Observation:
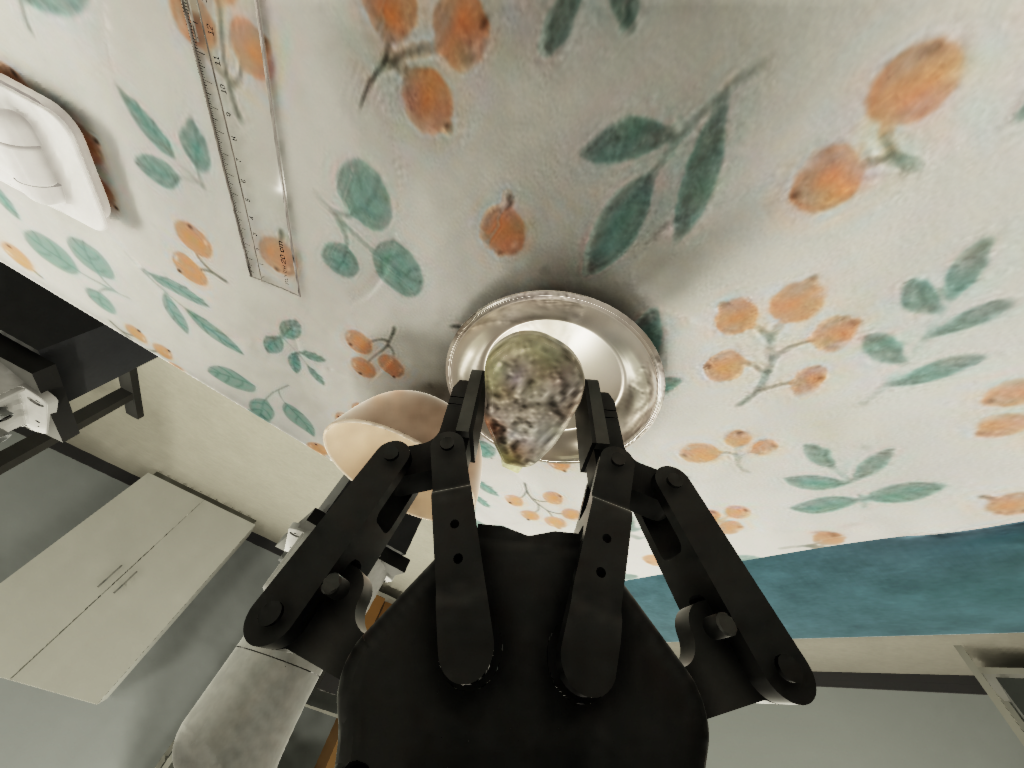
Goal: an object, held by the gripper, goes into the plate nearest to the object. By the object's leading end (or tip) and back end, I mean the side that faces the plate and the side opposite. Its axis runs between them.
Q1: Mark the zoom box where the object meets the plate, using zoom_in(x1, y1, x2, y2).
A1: zoom_in(200, 0, 750, 550)
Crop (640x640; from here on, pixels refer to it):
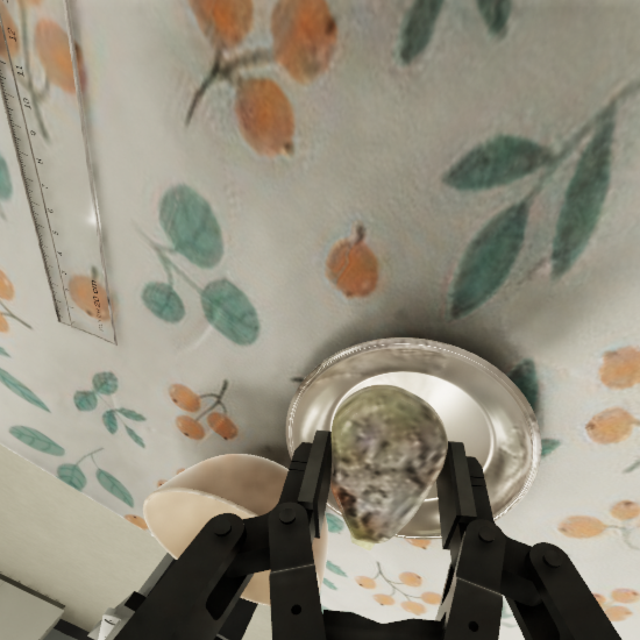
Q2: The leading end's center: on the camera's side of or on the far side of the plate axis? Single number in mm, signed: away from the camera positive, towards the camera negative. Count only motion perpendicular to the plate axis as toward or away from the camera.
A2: -28.8
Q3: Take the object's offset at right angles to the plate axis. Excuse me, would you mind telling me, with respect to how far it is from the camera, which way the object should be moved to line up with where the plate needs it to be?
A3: Farther from the camera
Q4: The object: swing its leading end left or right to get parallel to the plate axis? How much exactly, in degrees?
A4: 8 degrees right
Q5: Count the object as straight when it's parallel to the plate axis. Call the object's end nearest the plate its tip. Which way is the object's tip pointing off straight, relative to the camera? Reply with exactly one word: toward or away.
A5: away
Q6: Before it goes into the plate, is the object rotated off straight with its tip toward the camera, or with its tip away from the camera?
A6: It's rotated with its tip away from the camera.
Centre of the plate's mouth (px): (404,460)
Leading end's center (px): (384,468)
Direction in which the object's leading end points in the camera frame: [0.06, -0.61, 0.79]
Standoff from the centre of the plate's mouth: 41.5 mm
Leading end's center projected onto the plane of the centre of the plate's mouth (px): (397,415)
